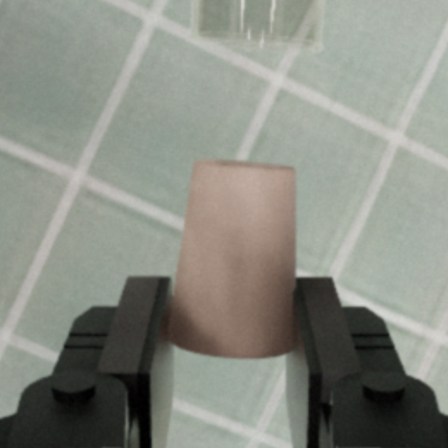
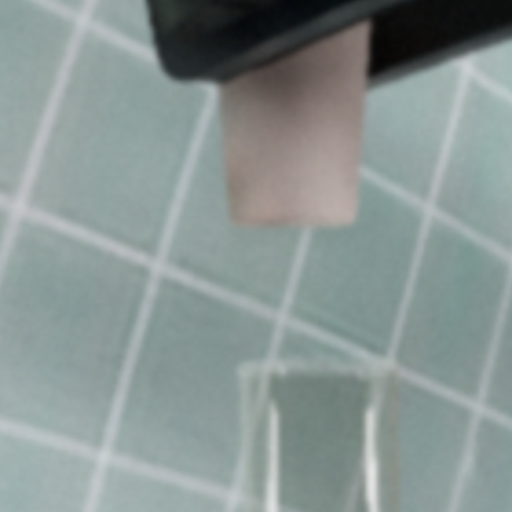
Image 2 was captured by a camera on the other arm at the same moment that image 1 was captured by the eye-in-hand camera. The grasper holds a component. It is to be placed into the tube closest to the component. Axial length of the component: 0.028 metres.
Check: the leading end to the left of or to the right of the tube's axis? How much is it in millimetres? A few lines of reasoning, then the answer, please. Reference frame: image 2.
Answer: Leading end at (292, 224), tube at (318, 362)
Gap along the axis ≈ 17.0 mm
Pushed straight in, it lands at (296, 361)
Its miss has a component of 22.3 px left
Scale that way ≈ 8.2 px/mm
Offset = 22.3 / 8.2 = 2.7 mm
So: 2.7 mm left
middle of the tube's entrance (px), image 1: (255, 47)
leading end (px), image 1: (245, 163)
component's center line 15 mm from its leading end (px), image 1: (237, 262)
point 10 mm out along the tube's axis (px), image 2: (316, 279)
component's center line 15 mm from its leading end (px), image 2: (291, 104)
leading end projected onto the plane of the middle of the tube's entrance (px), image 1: (253, 48)
